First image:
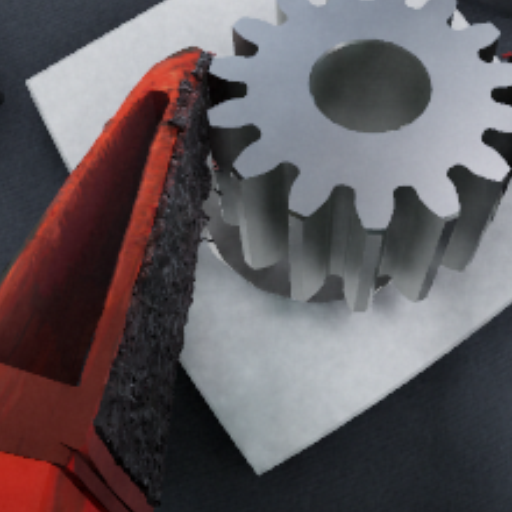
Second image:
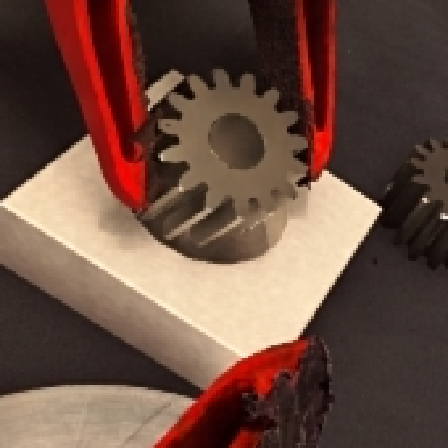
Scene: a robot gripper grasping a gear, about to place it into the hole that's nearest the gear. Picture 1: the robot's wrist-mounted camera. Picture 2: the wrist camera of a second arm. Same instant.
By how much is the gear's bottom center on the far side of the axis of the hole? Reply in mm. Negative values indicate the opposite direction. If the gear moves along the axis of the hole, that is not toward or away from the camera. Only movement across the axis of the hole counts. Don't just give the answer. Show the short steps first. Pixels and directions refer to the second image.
The second image: bottom at (195, 173), hole at (211, 199)
The first image: bottom at (357, 186), hole at (320, 168)
Let g be the gap along the axis, d the offset away from the second image's camera, and s the offset to the right in the second image
s ≈ -7.3 mm
In the second image it looks 4.5 mm out along the axis: 0.68 g + 0.73 d + 0.01 s = 4.5
In the first image it looks -2.5 mm out along the axis: 0.22 g - 0.75 d + 0.62 s = -2.5
Solving: g = 7.3 mm, d = -0.6 mm
Answer: -0.6

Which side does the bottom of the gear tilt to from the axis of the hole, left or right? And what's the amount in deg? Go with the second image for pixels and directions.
13° left

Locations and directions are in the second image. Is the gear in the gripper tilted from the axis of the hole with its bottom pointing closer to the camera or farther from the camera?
farther
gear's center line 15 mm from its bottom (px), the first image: (364, 130)
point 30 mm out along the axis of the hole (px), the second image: (249, 130)
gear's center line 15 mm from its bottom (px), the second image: (220, 154)
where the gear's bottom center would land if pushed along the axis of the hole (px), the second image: (186, 189)
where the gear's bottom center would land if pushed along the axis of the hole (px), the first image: (354, 195)

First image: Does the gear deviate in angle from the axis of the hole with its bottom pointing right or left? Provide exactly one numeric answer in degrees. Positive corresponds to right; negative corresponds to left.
-1
